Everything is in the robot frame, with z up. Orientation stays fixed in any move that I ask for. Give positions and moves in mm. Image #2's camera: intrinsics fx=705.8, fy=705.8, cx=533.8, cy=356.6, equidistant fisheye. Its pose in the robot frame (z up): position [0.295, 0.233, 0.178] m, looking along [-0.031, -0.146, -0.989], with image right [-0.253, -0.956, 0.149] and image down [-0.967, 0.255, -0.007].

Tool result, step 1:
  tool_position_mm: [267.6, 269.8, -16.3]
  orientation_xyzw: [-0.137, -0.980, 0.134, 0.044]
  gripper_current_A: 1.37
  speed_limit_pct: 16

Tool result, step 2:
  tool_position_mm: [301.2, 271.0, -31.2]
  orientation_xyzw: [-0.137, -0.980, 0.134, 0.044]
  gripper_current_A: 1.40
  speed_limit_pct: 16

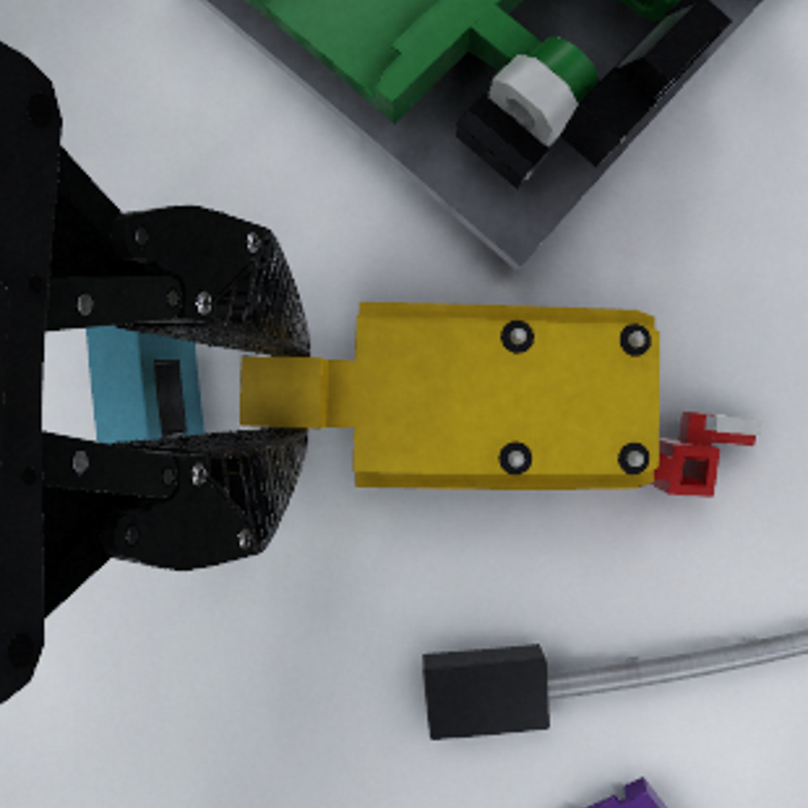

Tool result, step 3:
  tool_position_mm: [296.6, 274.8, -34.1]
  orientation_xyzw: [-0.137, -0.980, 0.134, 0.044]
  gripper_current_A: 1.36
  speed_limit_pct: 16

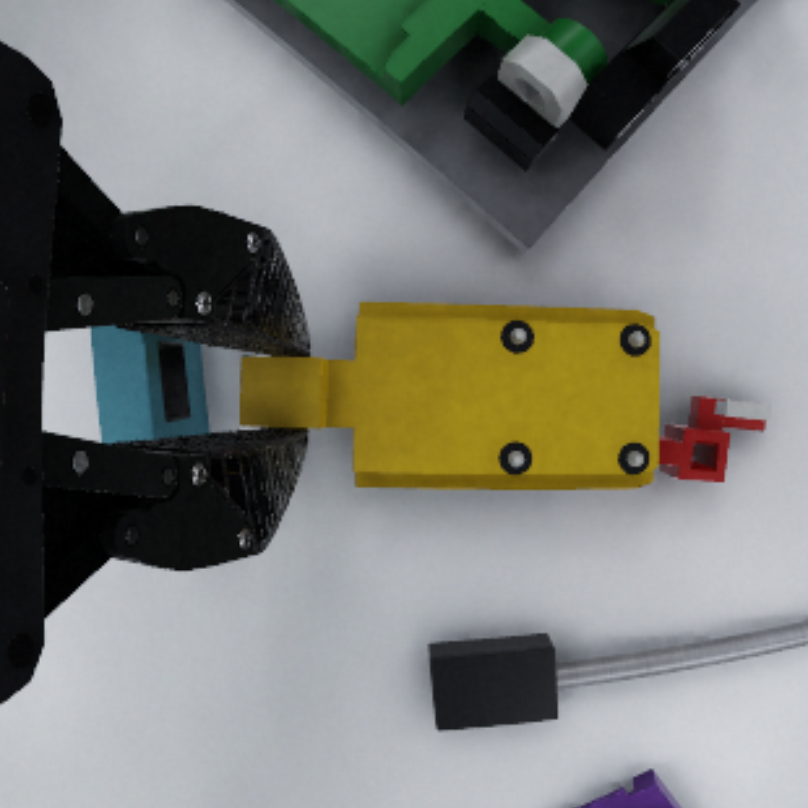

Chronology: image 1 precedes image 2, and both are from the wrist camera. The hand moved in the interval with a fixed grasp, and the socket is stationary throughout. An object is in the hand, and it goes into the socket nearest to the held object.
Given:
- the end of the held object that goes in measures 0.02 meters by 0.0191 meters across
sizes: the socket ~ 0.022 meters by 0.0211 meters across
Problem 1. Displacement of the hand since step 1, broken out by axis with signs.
[29.0, 5.0, -17.8]
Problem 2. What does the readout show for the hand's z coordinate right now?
-34.1 mm
